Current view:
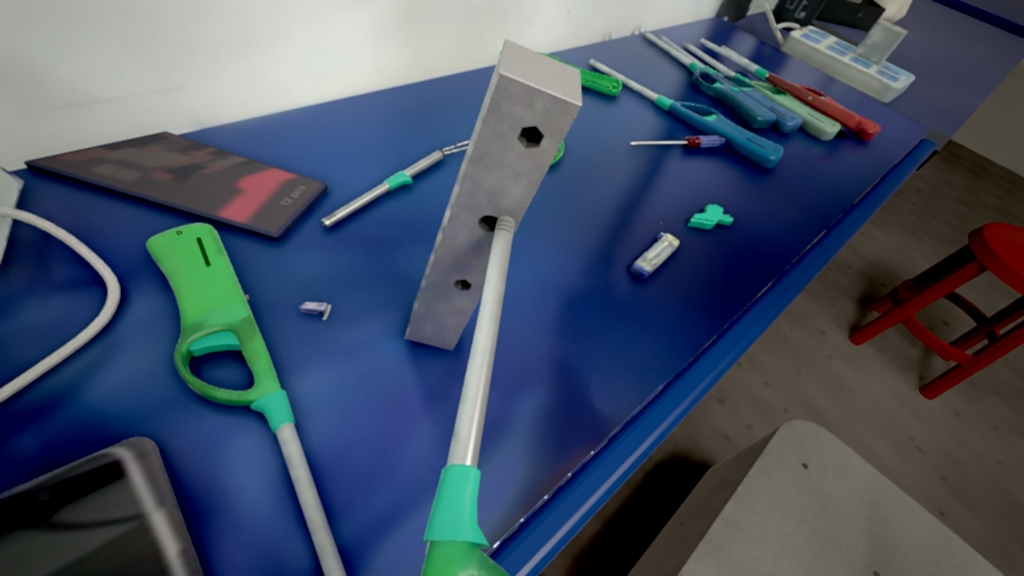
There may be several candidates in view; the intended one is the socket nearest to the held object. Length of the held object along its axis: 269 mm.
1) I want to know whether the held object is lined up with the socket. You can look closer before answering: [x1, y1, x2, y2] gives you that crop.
[460, 160, 560, 260]
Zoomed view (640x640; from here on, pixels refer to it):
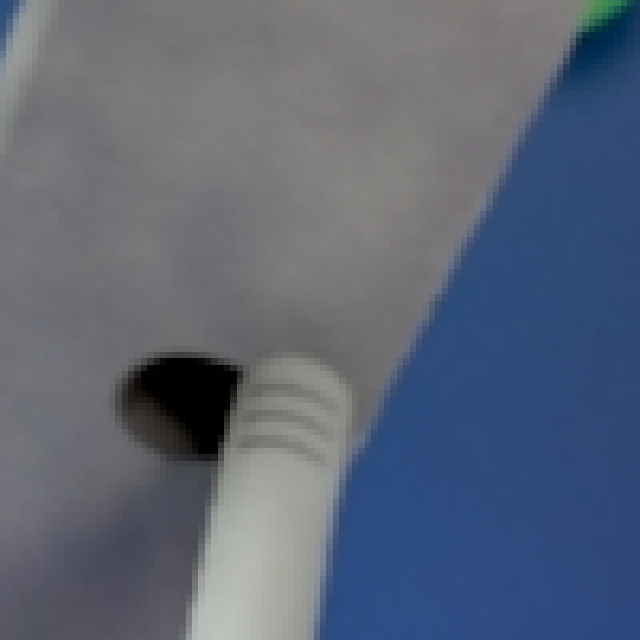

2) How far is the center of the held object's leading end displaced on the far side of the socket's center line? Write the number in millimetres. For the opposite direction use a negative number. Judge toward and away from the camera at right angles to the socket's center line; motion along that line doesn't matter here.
-6

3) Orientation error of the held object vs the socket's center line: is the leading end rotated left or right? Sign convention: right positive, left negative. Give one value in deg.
1

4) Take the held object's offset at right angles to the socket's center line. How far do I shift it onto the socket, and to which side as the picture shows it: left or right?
7 mm to the left

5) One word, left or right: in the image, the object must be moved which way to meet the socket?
left

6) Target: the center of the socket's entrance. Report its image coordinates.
[198, 408]

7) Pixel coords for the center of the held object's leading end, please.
[297, 384]

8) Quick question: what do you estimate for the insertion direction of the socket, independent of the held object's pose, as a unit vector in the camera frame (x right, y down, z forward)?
[0.07, -0.77, 0.64]

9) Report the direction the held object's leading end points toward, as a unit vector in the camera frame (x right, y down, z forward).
[0.09, -0.78, 0.62]

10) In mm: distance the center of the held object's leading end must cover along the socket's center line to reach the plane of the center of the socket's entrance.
3 mm

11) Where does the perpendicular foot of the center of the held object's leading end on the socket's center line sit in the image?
[194, 436]
